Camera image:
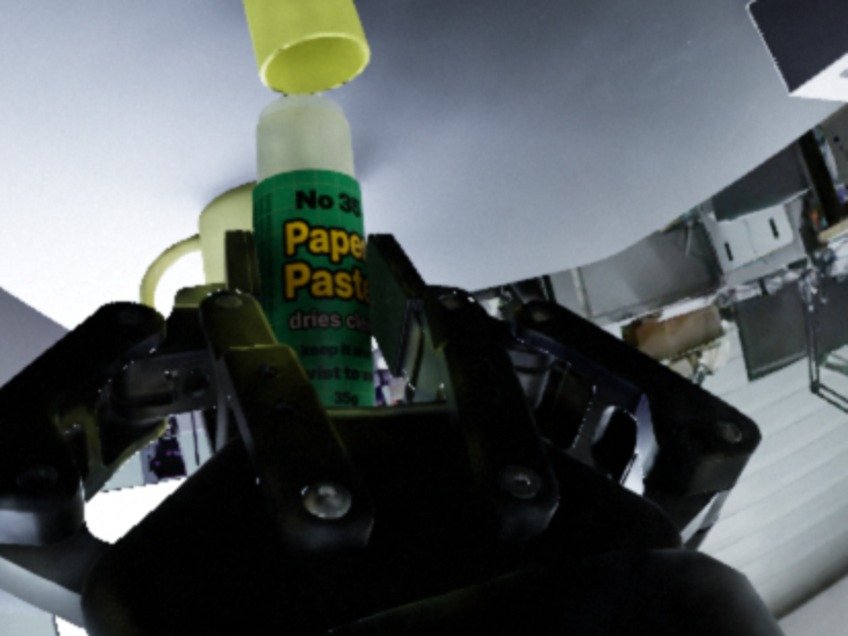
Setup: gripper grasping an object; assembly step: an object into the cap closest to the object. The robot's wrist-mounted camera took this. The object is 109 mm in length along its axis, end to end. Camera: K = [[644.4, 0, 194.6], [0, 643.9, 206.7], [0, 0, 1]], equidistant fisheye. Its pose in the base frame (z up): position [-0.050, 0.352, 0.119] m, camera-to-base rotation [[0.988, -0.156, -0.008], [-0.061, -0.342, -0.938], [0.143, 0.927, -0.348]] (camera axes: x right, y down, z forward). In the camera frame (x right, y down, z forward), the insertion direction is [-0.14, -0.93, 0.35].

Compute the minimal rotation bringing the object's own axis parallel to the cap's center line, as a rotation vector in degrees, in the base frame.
[3, 9, 0]

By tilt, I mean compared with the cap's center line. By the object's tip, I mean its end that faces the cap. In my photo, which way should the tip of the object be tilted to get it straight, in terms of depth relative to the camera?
Toward the camera

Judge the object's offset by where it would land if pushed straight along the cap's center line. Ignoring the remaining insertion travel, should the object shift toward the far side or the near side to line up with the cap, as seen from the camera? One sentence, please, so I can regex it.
It should shift toward the near side.

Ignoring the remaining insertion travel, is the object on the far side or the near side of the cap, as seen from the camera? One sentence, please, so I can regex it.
It is on the far side.

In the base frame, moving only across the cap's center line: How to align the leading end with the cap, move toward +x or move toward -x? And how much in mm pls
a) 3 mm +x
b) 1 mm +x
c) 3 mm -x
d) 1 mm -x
a

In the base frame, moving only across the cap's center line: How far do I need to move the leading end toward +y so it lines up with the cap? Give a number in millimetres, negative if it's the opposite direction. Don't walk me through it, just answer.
19

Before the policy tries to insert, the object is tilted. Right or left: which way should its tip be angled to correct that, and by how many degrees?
Left, 8 degrees

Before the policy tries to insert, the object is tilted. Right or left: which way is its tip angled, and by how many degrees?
Right, 8 degrees
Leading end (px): (301, 116)
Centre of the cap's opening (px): (315, 66)
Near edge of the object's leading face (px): (295, 93)
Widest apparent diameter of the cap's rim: 103 px
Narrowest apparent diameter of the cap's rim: 52 px
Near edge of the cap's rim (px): (309, 38)
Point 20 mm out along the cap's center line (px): (333, 132)
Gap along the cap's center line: 5 mm
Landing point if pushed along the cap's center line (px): (298, 102)
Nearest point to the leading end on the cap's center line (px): (319, 81)
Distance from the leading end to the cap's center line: 19 mm
